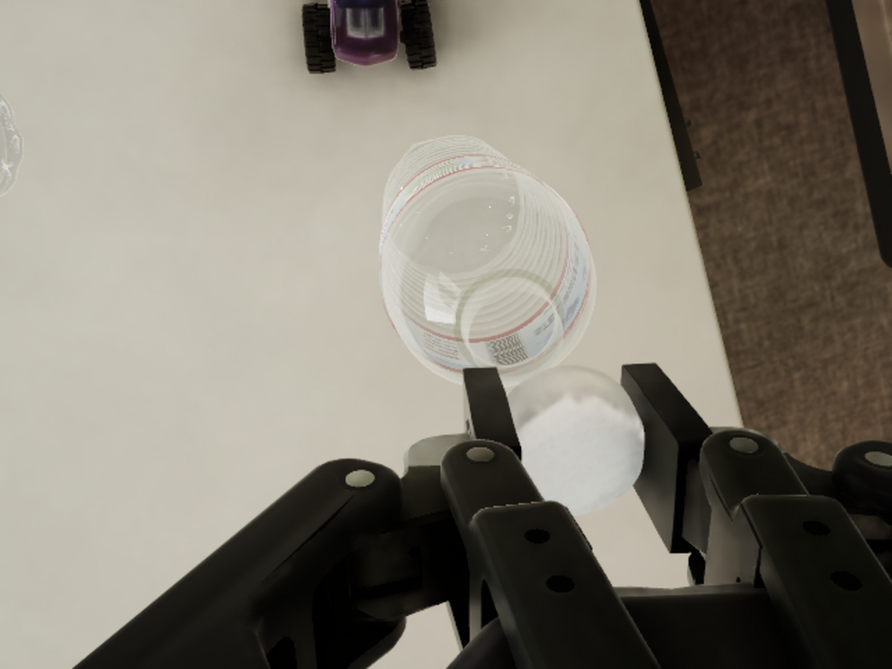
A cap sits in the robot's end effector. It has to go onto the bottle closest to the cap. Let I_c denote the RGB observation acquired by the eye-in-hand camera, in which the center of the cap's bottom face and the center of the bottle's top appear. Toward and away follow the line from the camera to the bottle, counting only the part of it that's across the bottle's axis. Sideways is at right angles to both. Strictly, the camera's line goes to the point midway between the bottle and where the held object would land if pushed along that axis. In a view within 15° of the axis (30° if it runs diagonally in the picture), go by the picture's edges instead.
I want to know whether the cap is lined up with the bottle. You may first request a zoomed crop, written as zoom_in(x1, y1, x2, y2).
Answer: zoom_in(350, 160, 700, 510)
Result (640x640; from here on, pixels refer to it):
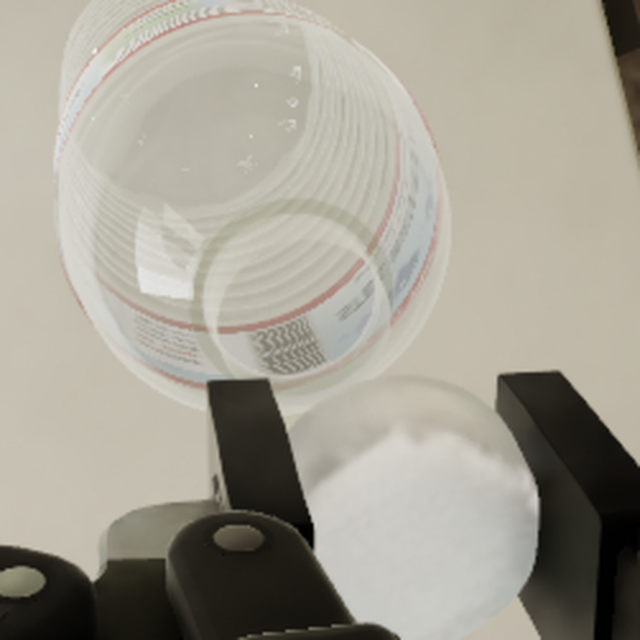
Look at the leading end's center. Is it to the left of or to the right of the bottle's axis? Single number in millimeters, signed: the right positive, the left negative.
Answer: 0.8
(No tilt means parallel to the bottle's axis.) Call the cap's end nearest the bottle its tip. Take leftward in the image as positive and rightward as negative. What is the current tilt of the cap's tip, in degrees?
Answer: -3°
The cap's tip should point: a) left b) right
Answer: a
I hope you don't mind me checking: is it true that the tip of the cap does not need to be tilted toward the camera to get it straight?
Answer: Yes
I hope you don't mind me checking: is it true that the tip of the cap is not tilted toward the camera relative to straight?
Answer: No
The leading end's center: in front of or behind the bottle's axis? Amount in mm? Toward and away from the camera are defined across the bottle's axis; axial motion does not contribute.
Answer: Behind, 9.7 mm
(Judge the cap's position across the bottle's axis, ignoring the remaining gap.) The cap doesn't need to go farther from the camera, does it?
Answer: No, it doesn't.
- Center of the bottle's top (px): (304, 324)
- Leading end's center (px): (392, 490)
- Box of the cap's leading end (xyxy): [263, 372, 520, 600]
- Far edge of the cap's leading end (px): (440, 587)
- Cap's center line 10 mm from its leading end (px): (411, 538)
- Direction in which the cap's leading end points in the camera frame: [-0.06, -0.39, 0.92]
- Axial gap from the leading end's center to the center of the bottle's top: 31.8 mm
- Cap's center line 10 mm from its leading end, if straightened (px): (412, 531)
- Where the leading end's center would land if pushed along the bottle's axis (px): (340, 385)
